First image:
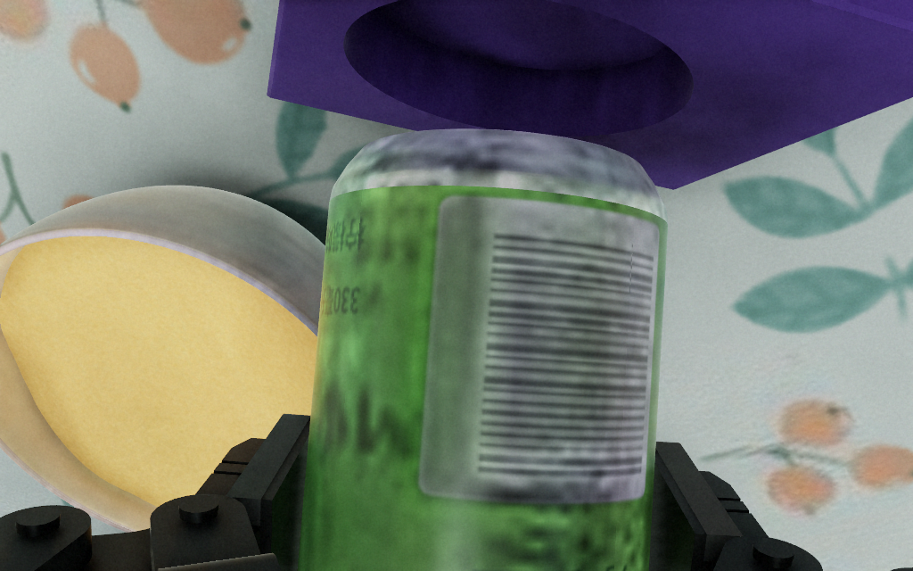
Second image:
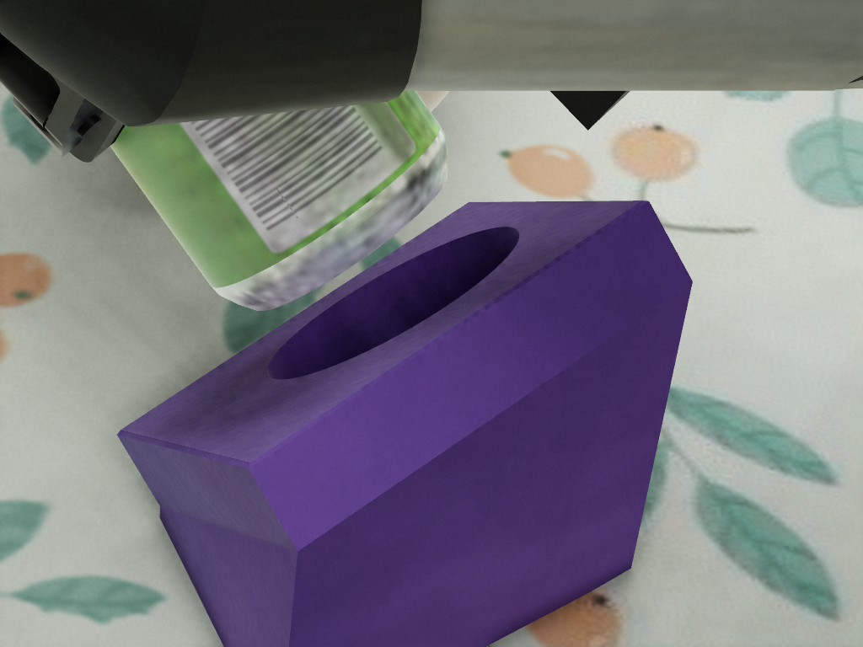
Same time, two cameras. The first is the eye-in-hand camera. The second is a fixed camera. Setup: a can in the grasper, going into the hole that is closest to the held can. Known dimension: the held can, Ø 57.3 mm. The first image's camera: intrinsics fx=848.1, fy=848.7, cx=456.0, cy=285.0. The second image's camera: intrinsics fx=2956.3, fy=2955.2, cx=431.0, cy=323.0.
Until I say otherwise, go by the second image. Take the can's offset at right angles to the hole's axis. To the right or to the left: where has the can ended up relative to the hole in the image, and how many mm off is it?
To the left, 1.3 mm
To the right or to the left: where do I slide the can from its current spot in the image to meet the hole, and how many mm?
To the right, 1.3 mm
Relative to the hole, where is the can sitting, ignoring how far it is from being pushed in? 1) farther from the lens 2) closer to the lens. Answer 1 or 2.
1
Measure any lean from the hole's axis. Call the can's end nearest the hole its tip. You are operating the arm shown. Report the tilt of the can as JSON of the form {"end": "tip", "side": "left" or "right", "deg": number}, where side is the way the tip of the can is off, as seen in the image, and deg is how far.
{"end": "tip", "side": "right", "deg": 5.3}
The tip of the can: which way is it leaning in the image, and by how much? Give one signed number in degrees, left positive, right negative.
-5.3°
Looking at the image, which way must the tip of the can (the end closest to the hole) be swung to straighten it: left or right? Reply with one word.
left
